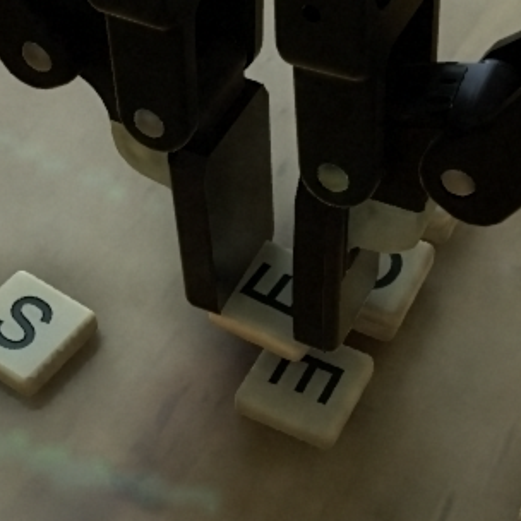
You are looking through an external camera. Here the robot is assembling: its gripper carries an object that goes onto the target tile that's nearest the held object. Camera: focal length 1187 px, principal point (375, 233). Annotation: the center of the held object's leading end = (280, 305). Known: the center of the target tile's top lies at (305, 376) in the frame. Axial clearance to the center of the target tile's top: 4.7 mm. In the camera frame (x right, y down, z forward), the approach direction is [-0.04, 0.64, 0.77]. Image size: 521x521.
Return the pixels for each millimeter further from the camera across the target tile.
4.8
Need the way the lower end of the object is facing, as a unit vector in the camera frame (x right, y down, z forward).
[-0.02, 0.67, 0.74]
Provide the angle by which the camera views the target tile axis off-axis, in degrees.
33°
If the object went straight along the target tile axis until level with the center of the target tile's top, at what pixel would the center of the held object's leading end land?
(281, 321)
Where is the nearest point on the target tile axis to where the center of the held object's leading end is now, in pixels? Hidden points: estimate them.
(305, 361)
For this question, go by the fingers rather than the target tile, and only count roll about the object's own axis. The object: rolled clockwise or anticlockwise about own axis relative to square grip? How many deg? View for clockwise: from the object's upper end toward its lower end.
Clockwise, 6°
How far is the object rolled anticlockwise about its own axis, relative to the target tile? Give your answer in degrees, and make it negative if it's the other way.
-5
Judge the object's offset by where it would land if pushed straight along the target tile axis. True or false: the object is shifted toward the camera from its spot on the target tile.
False
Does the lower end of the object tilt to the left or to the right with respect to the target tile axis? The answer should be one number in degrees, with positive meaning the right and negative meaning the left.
1
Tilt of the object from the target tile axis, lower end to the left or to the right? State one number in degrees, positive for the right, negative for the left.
1
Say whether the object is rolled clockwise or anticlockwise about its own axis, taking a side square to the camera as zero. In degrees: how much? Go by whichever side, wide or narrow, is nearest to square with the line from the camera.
Clockwise, 35°
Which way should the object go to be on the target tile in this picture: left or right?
right
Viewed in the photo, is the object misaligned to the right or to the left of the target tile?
Left
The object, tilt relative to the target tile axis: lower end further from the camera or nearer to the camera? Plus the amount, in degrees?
Nearer, 3°
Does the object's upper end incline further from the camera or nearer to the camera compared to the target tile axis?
Further
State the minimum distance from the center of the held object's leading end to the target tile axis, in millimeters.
13 mm
